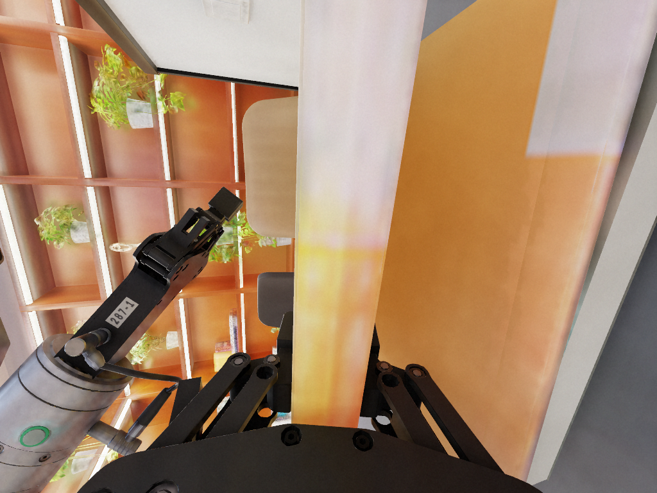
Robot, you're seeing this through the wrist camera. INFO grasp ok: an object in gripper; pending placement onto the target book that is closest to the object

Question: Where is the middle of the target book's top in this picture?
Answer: (416,248)

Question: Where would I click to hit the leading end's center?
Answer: (349,266)

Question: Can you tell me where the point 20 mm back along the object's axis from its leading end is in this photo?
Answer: (311,264)

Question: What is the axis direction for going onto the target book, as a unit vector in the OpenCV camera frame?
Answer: [0.95, -0.05, 0.29]

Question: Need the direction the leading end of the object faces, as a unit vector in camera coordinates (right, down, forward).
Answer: [1.00, 0.07, 0.01]

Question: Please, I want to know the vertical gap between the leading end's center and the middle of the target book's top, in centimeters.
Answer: 4.06 cm

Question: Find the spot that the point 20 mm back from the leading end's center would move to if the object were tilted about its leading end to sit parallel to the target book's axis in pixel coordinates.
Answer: (312,269)

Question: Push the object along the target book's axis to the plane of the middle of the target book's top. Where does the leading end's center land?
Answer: (416,262)

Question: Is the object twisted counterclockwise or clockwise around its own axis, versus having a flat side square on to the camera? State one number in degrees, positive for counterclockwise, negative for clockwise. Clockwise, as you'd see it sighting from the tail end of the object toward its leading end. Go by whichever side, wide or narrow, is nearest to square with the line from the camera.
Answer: -26

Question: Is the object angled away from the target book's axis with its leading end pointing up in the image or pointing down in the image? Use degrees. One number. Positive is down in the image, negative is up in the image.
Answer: 7

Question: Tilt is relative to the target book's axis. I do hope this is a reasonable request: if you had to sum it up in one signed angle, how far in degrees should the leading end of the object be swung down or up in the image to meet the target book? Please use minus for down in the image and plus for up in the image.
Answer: +7°

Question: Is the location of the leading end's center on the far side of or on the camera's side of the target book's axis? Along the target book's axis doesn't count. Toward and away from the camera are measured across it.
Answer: Far side

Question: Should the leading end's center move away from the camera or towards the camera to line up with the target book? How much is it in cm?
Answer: Towards, 0.18 cm

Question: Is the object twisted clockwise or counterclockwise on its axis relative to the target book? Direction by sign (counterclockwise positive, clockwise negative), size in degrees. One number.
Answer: -8

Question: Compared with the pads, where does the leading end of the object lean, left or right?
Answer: Right

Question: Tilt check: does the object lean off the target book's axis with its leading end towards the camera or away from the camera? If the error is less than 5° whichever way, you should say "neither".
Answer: Towards

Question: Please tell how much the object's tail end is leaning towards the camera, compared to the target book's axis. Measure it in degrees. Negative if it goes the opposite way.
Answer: -16
